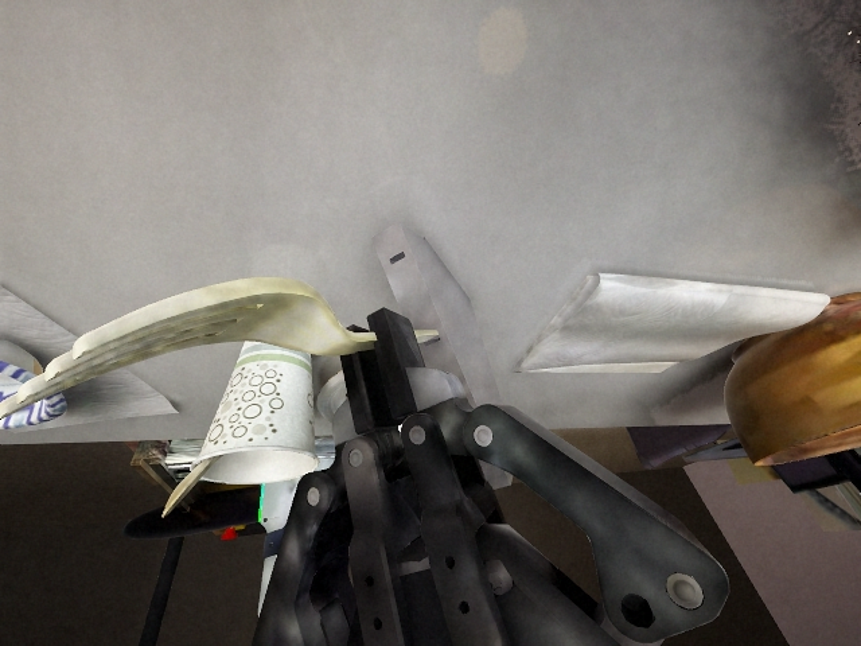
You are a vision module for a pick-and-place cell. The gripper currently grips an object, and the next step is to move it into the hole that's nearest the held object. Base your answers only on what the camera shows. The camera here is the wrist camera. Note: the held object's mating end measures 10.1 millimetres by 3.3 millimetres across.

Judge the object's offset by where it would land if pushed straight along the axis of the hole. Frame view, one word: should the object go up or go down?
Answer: down
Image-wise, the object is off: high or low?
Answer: High
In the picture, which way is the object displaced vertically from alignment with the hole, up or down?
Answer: Up
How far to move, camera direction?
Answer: 4 mm away from the camera.
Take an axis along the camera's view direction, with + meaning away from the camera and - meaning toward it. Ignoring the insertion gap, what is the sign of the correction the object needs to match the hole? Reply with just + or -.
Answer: +
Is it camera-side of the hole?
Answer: Yes.
